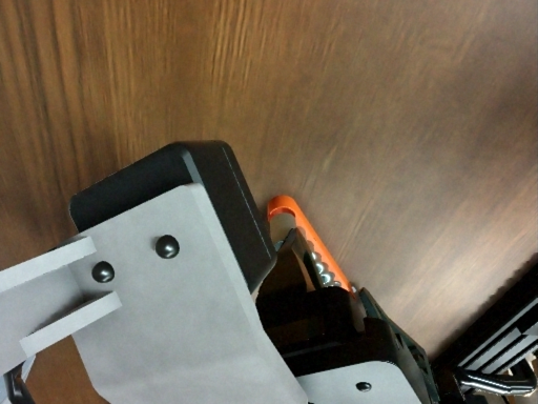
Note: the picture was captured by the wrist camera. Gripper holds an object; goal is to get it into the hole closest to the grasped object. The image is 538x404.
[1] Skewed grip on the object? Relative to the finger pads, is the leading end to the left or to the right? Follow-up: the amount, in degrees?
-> left, 1 deg
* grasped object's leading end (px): x=282, y=220
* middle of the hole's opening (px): x=282, y=217
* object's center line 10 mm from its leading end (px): x=284, y=233
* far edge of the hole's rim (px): x=283, y=227
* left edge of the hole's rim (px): x=269, y=218
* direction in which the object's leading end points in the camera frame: [-0.05, -0.72, 0.70]
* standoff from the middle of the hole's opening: 2.8 mm
